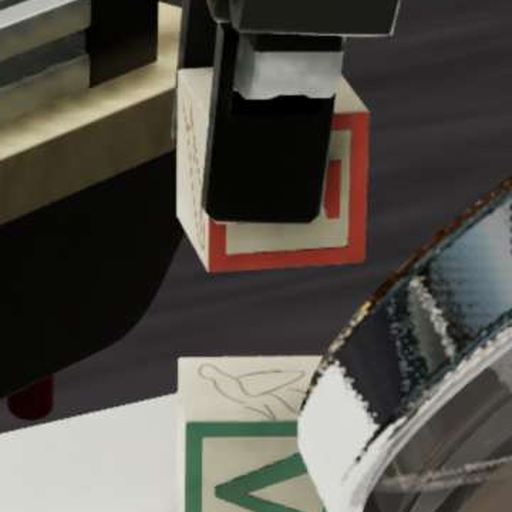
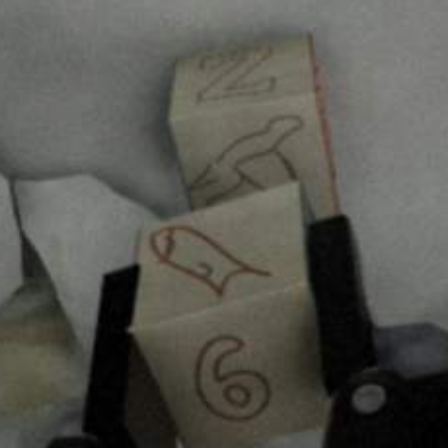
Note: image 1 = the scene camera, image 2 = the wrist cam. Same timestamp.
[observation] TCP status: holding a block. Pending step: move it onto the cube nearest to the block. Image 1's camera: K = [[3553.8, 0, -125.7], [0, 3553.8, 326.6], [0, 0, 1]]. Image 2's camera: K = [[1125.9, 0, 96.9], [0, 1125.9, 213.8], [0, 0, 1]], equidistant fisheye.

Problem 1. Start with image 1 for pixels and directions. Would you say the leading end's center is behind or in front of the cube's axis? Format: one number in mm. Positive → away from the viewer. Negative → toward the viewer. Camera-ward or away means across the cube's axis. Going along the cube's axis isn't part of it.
-2
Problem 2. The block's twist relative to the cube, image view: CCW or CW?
CCW
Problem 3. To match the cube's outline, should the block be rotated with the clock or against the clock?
with
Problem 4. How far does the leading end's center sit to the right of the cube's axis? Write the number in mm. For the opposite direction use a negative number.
1
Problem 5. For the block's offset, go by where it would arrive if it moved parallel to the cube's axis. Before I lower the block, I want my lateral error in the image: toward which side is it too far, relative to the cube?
The right.
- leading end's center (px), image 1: (268, 238)
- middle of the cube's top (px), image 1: (258, 387)
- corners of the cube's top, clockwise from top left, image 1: (177, 355), (330, 354), (343, 420), (183, 421)
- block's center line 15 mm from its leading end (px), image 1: (270, 163)
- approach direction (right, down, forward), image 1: [0.03, 0.92, 0.39]
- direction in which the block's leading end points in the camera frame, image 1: [0.02, 0.92, 0.38]
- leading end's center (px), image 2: (246, 268)
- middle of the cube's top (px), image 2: (255, 169)
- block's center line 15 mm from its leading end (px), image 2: (246, 320)
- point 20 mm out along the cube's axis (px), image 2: (255, 225)
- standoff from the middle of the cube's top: 31 mm
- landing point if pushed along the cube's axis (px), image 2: (247, 176)
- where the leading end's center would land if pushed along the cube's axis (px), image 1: (265, 391)
